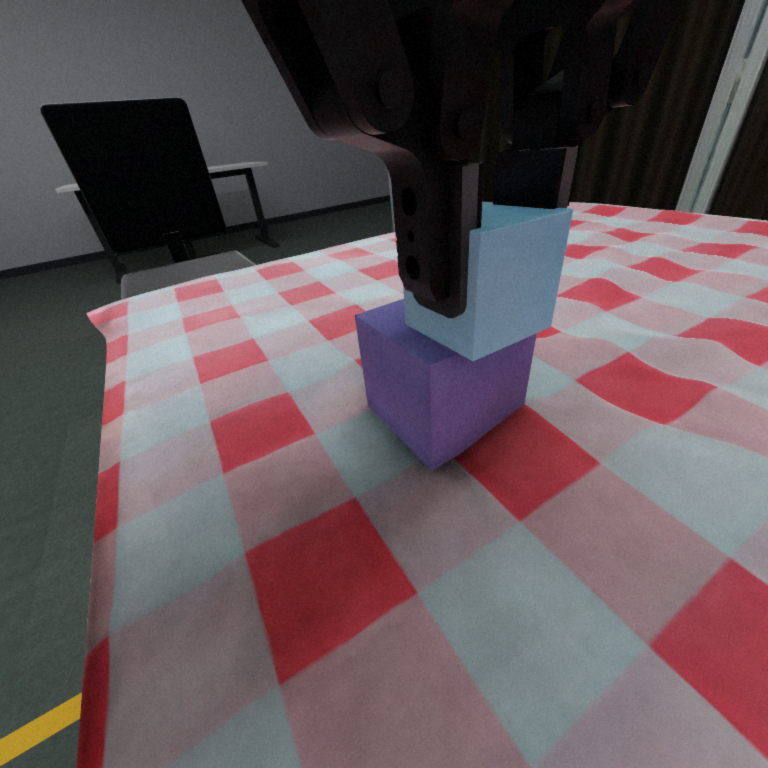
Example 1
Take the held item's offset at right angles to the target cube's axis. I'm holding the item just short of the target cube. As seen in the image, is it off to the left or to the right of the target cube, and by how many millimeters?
To the right, 12.2 mm

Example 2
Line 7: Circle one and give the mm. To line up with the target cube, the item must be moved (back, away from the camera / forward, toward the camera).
Back, away from the camera, 12.7 mm

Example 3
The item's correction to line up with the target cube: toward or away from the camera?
Away
